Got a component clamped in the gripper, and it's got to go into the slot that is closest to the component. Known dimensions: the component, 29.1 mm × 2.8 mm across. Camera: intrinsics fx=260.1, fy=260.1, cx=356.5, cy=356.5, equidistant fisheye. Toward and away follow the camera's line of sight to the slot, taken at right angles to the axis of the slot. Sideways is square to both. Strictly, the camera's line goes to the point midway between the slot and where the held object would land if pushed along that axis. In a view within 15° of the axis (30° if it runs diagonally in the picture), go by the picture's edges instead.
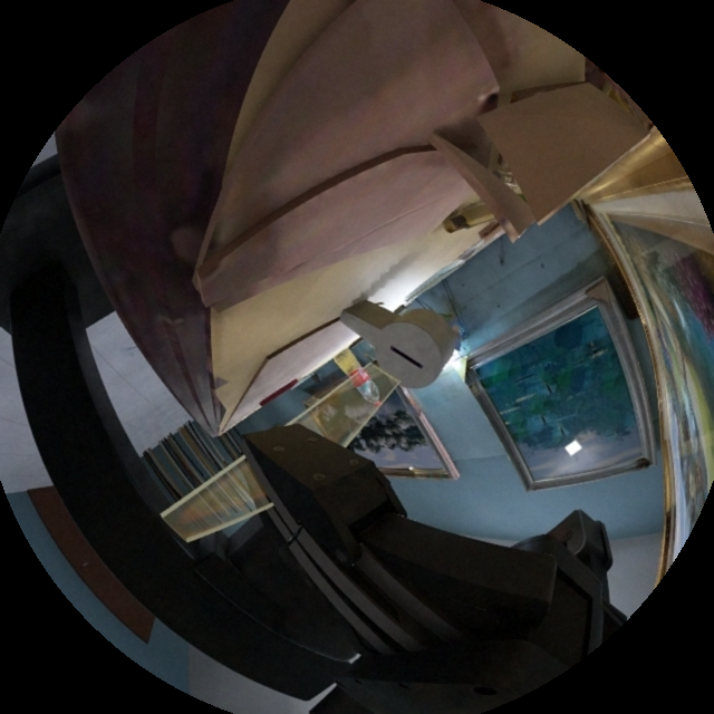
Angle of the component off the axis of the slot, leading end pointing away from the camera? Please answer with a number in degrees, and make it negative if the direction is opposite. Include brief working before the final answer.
If it were straight, the component would be seen about 42° from end-on
It's seen about 22° from end-on
Its tail end leans 42 - 22 = 20° towards the camera, so its leading end points away from the camera
Answer: +20
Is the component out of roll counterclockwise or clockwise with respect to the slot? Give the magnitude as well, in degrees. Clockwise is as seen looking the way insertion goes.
2° clockwise
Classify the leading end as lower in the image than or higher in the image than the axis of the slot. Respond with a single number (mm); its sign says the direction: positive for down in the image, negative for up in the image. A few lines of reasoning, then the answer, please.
Leading end at [385, 372], slot at [406, 357]
Gap along the axis ≈ 33.7 mm
Pushed straight in, it lands at [404, 355]
Its miss has a component of 3.0 px up in the image
Scale that way ≈ 1.09 px/mm
Offset = 3.0 / 1.09 = 2.8 mm
Answer: -2.8
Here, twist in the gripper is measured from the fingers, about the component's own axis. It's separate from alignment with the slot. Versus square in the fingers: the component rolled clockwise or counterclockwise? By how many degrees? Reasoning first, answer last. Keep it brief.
Across its leading end, its midline runs from [371, 363] to [400, 381]
Square in the fingers, that would run from [371, 363] to [400, 381]
So it's rolled about 0°
Answer: 0°
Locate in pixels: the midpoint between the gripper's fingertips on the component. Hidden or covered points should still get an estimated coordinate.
[272, 446]
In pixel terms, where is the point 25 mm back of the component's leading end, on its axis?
[376, 381]
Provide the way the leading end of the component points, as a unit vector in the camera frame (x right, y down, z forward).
[0.37, -0.21, 0.91]
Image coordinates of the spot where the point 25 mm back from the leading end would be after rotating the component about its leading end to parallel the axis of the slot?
[369, 387]
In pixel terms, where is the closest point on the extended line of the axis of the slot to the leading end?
[388, 374]
